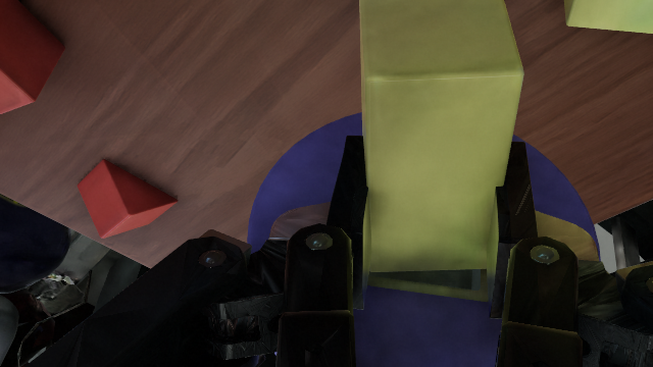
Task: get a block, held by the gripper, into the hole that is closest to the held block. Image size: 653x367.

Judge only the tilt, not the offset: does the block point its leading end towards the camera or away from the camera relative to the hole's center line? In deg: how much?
towards, 2°
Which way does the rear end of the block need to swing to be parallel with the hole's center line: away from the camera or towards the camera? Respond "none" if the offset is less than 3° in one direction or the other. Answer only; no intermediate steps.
none
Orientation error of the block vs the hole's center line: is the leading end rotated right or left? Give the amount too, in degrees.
right, 5°
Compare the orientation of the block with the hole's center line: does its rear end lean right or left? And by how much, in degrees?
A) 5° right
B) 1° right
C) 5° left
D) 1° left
C
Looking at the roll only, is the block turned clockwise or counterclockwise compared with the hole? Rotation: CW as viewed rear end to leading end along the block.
counterclockwise
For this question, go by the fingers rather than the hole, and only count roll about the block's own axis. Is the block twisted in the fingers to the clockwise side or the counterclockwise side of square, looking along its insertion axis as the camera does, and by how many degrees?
the counterclockwise side, 8 degrees
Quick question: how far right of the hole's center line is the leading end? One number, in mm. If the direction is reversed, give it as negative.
0
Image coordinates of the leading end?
(422, 223)
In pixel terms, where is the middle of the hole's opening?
(422, 231)
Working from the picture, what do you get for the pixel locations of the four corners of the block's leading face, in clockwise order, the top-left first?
(363, 182), (472, 177), (489, 270), (368, 274)
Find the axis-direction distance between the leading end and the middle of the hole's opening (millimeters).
3 mm
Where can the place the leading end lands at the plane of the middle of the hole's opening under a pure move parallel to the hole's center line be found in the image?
(421, 231)
